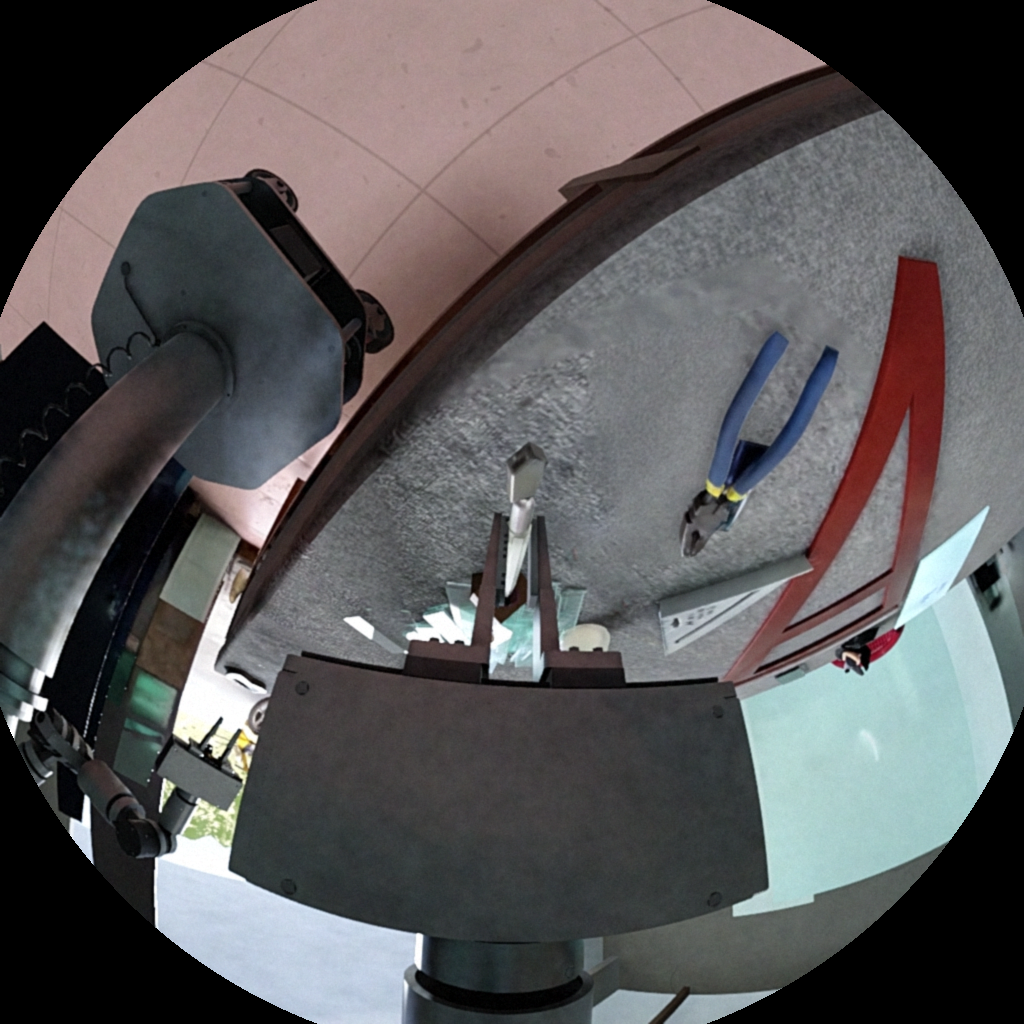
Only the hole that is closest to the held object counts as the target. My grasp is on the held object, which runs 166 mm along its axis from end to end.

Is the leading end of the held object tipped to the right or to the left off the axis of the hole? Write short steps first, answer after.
Leading end at x=505, y=592
50 mm back along its center line: x=510, y=570
If it were straight, that would be at x=517, y=583
The difference has a component of 6.8 px to the left
At about 1.67 px/mm, that's 6.8 / 1.67 = 4.1 mm
Its back end leans asin(4.1 / 50) = 5° that way, so its leading end points to the right
=> right
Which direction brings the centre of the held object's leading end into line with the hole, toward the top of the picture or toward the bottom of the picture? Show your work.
Leading end at x=505, y=592, hole at x=507, y=595
Gap along the axis ≈ 1.4 mm
Pushed straight in, it lands at x=505, y=592
Its miss has a component of 2.8 px toward the top of the picture
Scale that way ≈ 1.37 px/mm
Offset = 2.8 / 1.37 = 2.0 mm
=> down
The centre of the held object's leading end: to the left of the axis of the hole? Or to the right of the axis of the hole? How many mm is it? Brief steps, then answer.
Leading end at x=505, y=592, hole at x=507, y=595
Gap along the axis ≈ 1.4 mm
Pushed straight in, it lands at x=505, y=592
Its miss has a component of 1.9 px to the left
Scale that way ≈ 1.38 px/mm
Offset = 1.9 / 1.38 = 1.4 mm
=> left, 1.4 mm
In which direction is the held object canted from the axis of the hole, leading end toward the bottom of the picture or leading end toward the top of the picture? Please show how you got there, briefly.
Leading end at x=505, y=592
50 mm back along its center line: x=510, y=570
If it were straight, that would be at x=517, y=583
The difference has a component of 13.3 px toward the top of the picture
At about 1.67 px/mm, that's 13.3 / 1.67 = 8.0 mm
Its back end leans asin(8.0 / 50) = 9° that way, so its leading end points toward the bottom of the picture
=> down
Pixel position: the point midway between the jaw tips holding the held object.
x=518, y=524
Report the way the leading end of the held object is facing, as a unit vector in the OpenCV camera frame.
[-0.07, 0.46, 0.88]
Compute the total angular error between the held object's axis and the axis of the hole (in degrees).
10°
